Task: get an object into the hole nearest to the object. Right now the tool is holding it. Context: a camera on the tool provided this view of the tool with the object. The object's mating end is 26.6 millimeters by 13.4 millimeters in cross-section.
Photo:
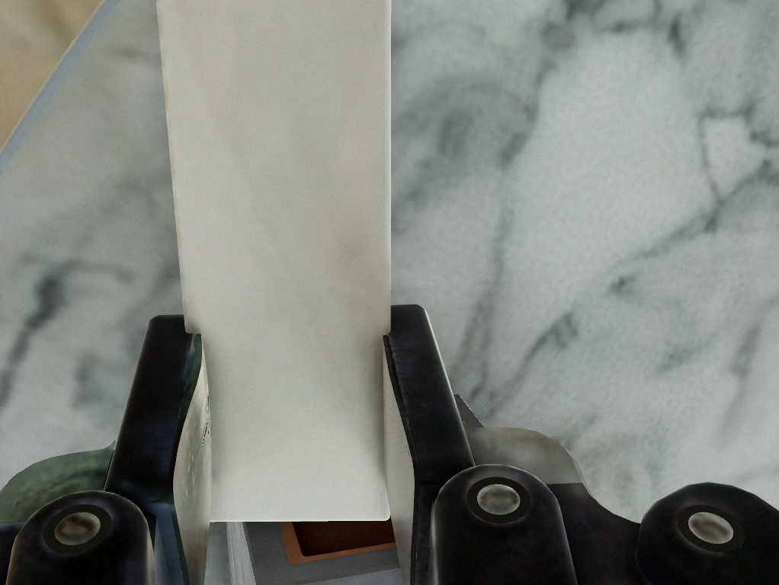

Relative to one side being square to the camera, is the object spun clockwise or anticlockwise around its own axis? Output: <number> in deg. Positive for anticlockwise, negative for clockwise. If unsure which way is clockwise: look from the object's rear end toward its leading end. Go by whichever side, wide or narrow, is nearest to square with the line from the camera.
-6

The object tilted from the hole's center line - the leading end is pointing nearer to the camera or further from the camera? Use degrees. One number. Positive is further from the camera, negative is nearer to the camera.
1

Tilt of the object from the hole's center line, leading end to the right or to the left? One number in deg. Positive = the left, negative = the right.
-1

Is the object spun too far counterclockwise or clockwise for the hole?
Clockwise

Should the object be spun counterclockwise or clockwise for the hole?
Counterclockwise

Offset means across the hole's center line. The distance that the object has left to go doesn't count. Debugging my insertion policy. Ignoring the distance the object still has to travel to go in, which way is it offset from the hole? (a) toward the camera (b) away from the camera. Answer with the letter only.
a

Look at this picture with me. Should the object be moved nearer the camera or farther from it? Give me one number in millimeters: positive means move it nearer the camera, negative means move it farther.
-15.4 mm

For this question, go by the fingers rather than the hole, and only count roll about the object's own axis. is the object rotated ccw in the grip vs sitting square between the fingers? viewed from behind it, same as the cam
no

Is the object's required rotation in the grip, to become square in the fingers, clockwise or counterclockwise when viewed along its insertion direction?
Counterclockwise

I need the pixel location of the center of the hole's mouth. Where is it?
(374, 519)

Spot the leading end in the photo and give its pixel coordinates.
(299, 496)

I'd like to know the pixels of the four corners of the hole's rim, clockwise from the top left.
(287, 508), (437, 486), (464, 531), (302, 557)

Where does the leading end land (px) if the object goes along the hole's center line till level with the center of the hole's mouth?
(302, 579)
